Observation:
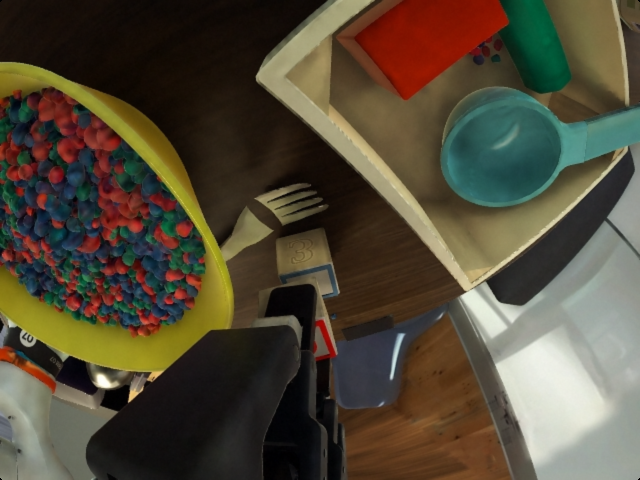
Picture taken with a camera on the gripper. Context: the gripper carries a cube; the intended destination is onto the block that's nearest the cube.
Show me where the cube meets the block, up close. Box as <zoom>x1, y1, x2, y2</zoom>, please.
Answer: <zoom>220, 230, 370, 380</zoom>
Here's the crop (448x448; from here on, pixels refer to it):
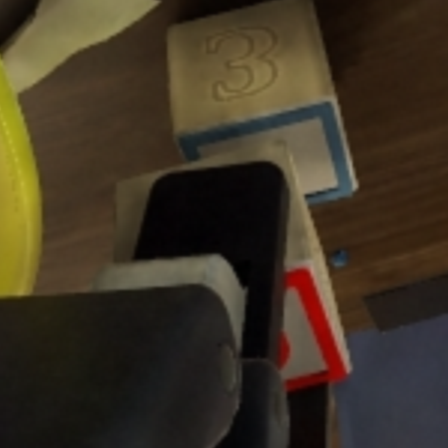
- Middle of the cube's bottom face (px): (223, 219)
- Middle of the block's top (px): (271, 170)
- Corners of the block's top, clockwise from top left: (175, 141), (333, 103), (356, 194), (218, 226)
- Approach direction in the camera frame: [-0.14, -0.67, 0.73]
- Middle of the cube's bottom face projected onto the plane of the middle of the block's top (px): (219, 175)

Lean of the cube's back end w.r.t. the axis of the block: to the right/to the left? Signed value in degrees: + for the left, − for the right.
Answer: -1

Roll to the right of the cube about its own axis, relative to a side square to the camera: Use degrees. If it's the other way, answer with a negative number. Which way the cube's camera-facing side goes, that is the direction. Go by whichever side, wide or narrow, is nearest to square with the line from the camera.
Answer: -12

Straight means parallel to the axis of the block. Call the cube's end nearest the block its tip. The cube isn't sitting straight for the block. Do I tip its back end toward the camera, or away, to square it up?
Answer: Away
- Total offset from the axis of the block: 10 mm
